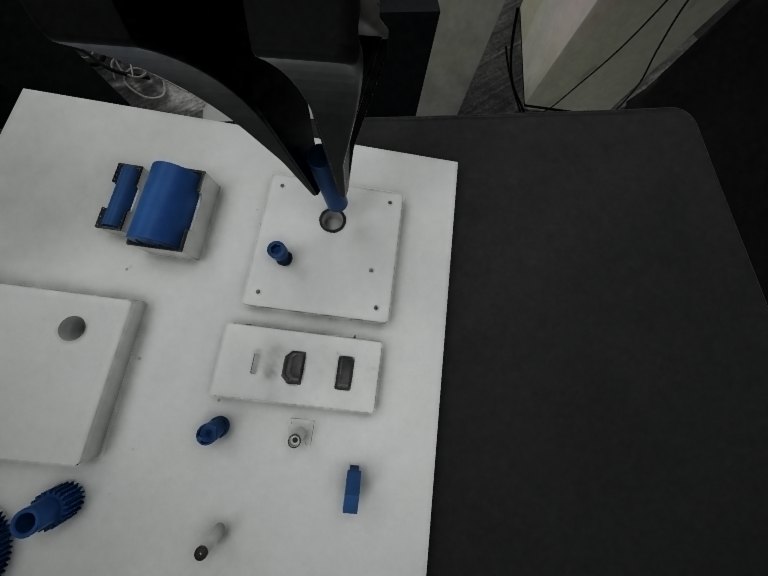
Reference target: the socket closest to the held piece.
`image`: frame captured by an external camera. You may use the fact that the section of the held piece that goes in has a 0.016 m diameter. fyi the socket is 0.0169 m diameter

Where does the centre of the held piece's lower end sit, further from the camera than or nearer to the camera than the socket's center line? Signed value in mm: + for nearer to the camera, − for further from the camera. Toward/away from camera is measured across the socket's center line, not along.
-2.8

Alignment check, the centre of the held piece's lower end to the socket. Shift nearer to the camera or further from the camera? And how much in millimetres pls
2.8 mm nearer

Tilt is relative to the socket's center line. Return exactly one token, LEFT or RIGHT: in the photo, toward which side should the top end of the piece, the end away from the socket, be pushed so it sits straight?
RIGHT

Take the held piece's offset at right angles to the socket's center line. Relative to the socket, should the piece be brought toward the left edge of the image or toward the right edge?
It should be brought toward the left edge.

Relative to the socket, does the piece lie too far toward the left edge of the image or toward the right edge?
It lies too far toward the right edge.
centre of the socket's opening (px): [332, 219]
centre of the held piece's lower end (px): [337, 202]
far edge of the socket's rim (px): [330, 210]
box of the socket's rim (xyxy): [322, 210, 343, 229]
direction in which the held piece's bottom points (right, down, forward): [-0.01, 0.18, 0.98]
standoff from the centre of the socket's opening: 19.9 mm
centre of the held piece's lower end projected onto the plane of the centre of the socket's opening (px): [339, 215]
